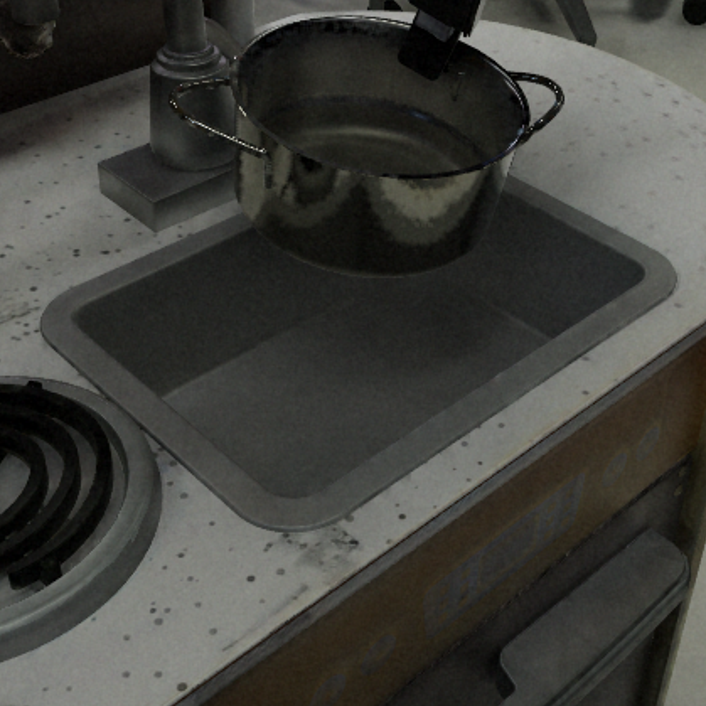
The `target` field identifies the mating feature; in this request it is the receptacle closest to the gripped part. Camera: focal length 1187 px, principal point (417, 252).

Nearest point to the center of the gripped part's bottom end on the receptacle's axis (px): (372, 230)
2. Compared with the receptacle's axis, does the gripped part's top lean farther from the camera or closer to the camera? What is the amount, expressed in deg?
Closer, 4°
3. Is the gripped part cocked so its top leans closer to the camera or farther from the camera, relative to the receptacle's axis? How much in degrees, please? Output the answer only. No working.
Closer, 4°
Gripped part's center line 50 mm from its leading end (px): (378, 112)
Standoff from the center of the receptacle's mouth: 33.2 mm
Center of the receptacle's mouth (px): (371, 290)
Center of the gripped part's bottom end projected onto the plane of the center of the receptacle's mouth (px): (362, 263)
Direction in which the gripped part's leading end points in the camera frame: [-0.16, 0.77, 0.62]
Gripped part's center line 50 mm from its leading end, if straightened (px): (363, 106)
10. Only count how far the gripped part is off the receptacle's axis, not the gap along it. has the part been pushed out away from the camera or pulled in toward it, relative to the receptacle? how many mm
pushed out away from the camera, 21.4 mm
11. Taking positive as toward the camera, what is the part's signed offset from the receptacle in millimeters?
-21.4 mm
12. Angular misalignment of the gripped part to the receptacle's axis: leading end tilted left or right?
Left
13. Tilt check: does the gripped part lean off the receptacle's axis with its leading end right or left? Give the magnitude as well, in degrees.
Left, 7°
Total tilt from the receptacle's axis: 9°
